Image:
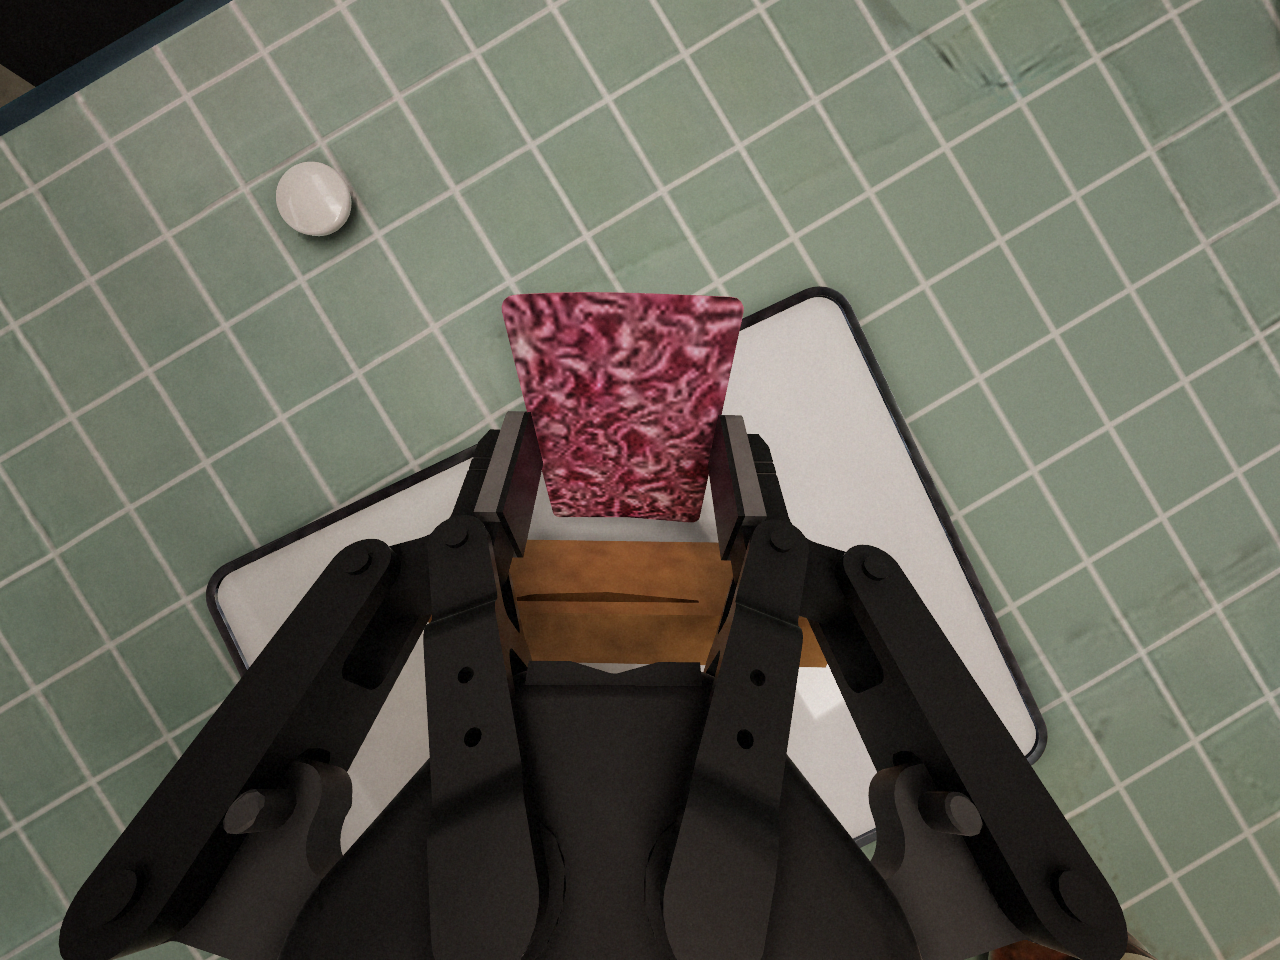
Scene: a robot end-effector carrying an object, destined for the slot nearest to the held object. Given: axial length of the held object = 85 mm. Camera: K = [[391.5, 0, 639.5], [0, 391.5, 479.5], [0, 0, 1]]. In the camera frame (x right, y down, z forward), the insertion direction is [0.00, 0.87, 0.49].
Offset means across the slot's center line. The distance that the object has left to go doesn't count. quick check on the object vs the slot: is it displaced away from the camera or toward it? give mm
away from the camera, 34 mm
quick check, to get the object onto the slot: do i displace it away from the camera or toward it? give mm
toward the camera, 34 mm
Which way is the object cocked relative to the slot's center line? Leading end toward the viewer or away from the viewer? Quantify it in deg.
away, 18°
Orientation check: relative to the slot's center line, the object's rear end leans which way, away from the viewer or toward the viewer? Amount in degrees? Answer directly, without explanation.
toward, 18°
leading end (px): x=626, y=518
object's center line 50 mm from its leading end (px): x=625, y=417
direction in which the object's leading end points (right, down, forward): [-0.02, 0.67, 0.74]
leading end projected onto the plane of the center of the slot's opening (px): x=626, y=531
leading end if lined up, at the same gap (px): x=606, y=583
